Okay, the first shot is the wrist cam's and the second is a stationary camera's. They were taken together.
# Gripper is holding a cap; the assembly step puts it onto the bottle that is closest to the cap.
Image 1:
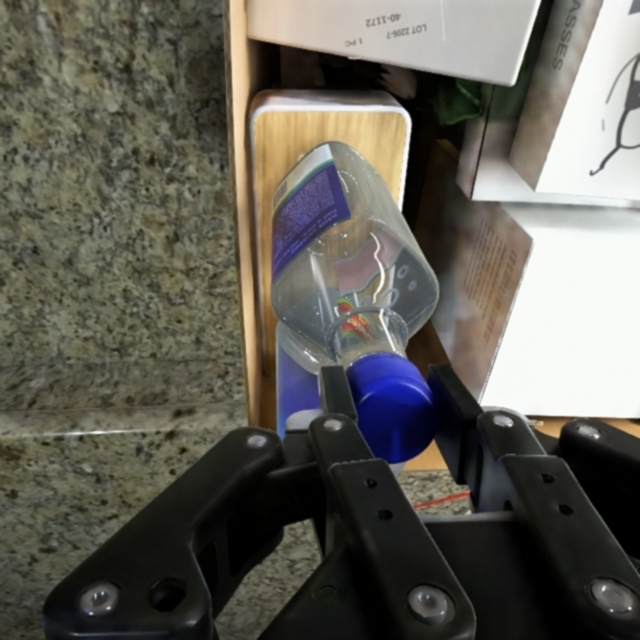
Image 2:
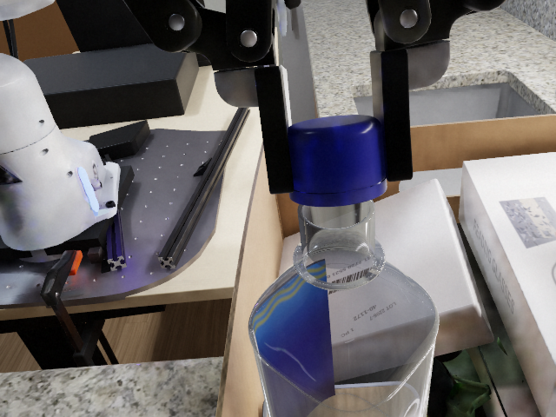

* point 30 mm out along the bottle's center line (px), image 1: (391, 441)
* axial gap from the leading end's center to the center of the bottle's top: 7.3 mm
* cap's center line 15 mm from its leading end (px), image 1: (388, 414)

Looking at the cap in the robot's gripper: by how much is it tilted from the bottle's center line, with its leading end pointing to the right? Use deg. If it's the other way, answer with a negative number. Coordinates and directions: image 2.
2
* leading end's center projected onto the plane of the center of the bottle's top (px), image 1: (377, 380)
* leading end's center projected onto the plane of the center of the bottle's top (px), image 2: (338, 210)
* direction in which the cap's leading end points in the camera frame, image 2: [0.12, 0.95, 0.30]
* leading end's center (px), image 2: (337, 191)

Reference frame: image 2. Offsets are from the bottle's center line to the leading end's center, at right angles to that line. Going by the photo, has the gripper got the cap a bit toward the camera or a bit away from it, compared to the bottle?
A bit toward the camera, 1.5 mm.
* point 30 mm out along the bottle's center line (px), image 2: (331, 124)
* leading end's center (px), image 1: (380, 394)
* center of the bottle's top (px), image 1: (375, 376)
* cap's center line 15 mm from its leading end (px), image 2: (333, 145)
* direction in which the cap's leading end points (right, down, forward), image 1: [-0.06, -0.29, 0.96]

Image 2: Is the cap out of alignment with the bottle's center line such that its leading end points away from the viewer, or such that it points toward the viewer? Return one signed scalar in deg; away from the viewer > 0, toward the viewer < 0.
-18
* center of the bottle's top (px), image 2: (335, 207)
